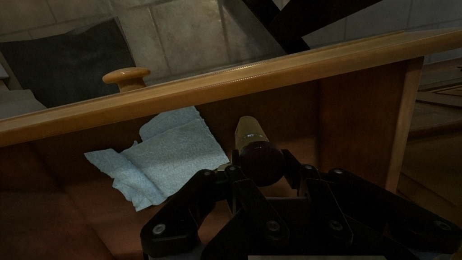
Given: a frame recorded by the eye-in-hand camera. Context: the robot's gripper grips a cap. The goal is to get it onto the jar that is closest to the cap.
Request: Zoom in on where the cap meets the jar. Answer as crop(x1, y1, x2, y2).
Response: crop(220, 110, 320, 210)
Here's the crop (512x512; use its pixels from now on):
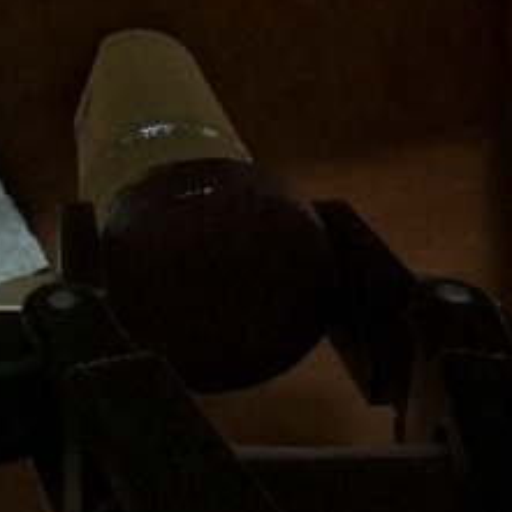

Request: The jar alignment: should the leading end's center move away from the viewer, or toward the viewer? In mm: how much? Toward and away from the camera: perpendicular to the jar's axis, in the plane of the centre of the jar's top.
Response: 4.6 mm away

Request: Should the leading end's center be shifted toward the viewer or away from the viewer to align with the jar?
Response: away

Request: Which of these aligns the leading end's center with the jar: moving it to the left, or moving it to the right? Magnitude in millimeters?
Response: 3.1 mm left

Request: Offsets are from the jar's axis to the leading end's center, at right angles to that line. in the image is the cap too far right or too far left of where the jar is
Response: too far right

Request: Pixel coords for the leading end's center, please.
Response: [206, 260]

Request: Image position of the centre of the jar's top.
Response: [180, 231]

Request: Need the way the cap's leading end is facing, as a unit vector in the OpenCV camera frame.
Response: [-0.01, -0.37, 0.93]

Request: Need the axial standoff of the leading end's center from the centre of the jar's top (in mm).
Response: 20.8

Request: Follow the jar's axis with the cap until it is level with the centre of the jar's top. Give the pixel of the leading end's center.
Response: [188, 208]

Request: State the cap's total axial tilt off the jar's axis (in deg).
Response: 0.9
